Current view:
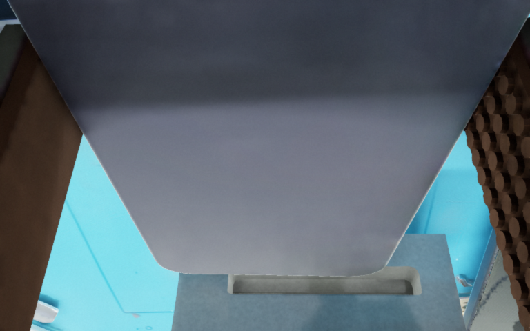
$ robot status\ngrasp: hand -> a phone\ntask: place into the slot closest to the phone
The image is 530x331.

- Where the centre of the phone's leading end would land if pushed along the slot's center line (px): (275, 291)
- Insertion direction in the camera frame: [0.07, 0.58, 0.81]
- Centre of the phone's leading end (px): (271, 262)
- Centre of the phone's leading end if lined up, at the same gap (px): (325, 249)
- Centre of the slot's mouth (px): (322, 280)
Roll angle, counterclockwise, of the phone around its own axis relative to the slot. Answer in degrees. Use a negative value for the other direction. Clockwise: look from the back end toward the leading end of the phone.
0
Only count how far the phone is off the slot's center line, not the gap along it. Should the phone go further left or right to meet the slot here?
right
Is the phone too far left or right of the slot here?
left
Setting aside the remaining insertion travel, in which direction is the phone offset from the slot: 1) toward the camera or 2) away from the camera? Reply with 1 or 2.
1
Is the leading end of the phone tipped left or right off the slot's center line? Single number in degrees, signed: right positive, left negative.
-3
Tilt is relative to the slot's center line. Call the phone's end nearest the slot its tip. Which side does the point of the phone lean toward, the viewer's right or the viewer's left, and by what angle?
The viewer's left, 3°
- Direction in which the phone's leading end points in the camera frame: [0.02, 0.55, 0.84]
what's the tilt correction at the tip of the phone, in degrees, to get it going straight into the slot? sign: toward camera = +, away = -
+2°
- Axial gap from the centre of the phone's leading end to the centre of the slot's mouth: 27.8 mm
